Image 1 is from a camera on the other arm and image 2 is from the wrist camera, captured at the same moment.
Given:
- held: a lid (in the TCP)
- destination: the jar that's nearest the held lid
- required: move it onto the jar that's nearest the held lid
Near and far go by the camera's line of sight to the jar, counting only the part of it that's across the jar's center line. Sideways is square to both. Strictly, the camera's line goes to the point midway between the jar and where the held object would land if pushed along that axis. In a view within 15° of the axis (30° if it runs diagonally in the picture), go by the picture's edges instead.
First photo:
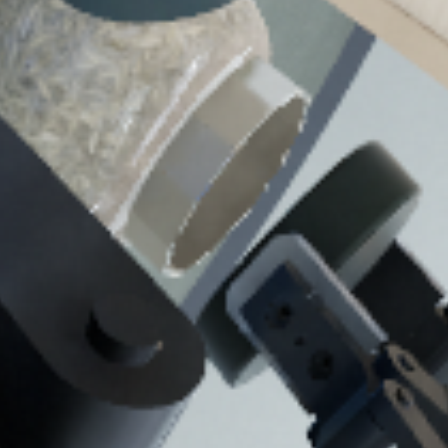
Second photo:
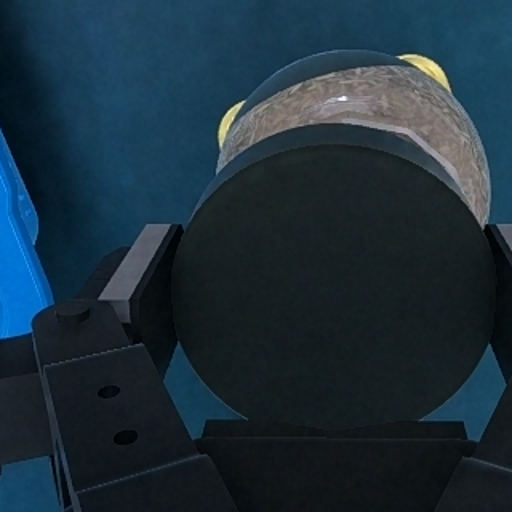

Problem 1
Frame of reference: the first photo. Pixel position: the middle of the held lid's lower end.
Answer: (285,239)
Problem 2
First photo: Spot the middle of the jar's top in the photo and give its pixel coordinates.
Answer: (240,185)
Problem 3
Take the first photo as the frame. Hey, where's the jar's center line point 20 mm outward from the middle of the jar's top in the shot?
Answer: (292,231)
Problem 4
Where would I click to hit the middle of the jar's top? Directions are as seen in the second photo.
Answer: (357,233)
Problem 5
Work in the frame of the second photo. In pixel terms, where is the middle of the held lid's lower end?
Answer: (332,263)
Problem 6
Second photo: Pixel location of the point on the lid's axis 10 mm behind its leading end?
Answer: (332,283)
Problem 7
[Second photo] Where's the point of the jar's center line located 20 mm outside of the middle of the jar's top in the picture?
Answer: (360,258)
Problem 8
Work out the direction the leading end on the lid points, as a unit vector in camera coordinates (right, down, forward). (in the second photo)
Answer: [0.02, -0.30, 0.95]
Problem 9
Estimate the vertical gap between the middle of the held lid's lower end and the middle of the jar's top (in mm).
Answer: 21.0
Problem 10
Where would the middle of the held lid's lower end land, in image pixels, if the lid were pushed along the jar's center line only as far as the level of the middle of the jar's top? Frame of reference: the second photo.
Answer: (332,236)
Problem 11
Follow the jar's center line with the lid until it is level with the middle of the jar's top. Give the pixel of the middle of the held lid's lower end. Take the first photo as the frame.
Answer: (231,190)
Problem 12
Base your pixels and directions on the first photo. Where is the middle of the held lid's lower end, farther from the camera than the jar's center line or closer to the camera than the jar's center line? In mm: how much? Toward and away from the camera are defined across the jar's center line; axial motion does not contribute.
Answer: 5.6 mm closer
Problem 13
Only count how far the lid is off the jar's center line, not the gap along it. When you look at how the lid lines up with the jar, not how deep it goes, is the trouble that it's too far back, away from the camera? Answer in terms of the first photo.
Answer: No
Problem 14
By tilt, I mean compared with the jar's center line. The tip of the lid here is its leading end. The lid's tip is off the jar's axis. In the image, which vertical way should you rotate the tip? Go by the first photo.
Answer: Down
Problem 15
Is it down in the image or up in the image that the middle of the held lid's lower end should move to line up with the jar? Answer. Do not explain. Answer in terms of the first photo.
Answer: up
